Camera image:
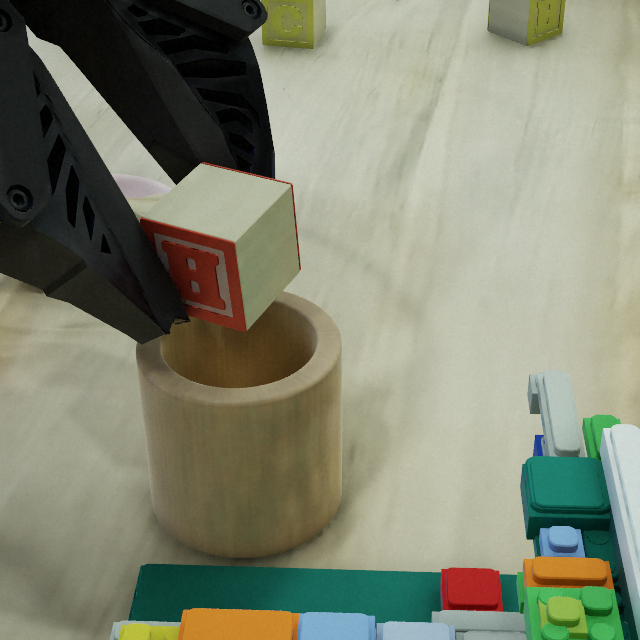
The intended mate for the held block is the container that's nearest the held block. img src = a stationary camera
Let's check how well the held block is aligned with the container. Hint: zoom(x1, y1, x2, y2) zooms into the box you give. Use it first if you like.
zoom(40, 150, 390, 500)
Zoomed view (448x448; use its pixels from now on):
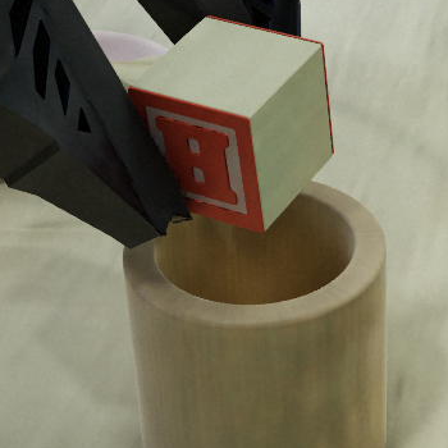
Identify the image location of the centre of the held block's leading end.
[242, 177]
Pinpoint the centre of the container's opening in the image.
[254, 243]
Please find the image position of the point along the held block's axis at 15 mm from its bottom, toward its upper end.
[234, 120]
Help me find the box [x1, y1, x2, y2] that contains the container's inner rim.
[154, 188, 355, 303]
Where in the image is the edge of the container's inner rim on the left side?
[153, 248]
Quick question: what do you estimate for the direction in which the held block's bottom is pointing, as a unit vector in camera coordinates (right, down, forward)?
[0.07, 0.78, 0.62]
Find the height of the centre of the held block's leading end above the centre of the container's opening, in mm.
16.7
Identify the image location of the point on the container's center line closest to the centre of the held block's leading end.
[251, 179]
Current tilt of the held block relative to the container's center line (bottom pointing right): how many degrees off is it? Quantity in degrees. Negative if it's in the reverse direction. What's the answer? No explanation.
4
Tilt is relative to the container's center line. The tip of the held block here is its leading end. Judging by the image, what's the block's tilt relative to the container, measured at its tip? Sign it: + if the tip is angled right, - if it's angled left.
4°
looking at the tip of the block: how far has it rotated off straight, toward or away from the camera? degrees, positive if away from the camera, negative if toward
+4°
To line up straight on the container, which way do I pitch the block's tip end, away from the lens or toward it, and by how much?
Toward the lens, 4°
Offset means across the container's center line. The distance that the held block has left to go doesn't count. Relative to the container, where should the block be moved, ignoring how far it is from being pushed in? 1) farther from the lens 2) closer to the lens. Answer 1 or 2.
2
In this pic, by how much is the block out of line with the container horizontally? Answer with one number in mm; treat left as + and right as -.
+1.9 mm
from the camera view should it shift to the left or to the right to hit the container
to the right
